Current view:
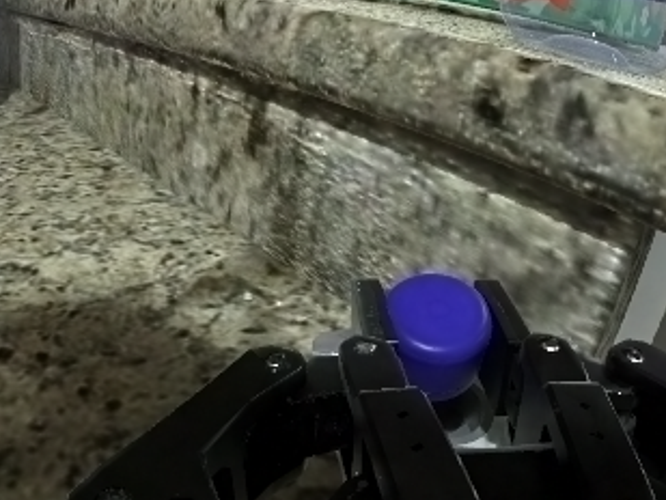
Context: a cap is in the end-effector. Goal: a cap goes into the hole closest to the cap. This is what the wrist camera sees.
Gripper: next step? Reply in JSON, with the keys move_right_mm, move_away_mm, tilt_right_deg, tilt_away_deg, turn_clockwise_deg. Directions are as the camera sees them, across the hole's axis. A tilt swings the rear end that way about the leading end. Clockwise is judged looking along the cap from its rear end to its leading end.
{"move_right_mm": 5.6, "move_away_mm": 3.5, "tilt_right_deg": 0, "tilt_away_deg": 19, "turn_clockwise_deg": 0}
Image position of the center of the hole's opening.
(434,403)
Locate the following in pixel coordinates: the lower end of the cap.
(427,357)
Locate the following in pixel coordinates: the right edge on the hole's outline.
(483,416)
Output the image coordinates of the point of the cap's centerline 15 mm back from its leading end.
(435,323)
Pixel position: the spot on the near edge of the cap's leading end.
(414,399)
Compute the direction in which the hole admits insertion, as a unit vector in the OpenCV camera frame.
[-0.12, 0.88, 0.45]
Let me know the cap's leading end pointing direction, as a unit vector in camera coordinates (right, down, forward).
[0.00, 0.70, 0.71]
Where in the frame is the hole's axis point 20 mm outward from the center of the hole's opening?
(450,349)
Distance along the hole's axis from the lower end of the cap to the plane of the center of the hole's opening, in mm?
18 mm
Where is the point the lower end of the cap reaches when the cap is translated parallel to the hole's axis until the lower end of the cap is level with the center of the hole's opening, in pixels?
(414,405)
